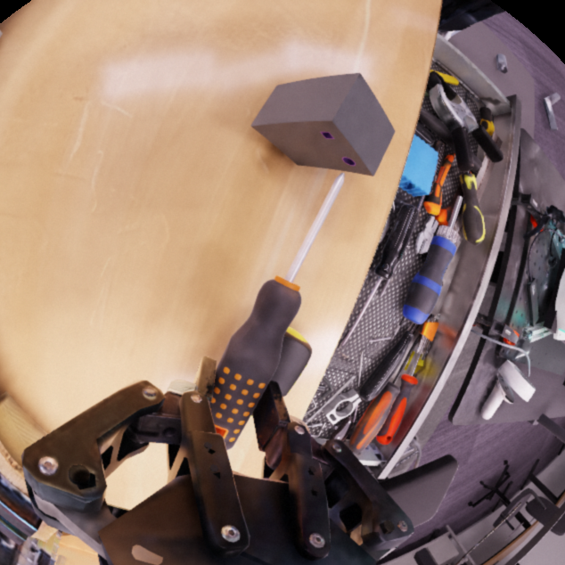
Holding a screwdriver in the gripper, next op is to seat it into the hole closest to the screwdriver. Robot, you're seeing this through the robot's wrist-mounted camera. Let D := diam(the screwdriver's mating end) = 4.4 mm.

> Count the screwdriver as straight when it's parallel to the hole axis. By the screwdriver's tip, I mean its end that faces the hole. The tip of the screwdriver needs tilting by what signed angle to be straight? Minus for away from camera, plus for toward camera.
-2°
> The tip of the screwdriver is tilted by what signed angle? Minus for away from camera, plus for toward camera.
+2°
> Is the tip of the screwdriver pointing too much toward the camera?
Yes
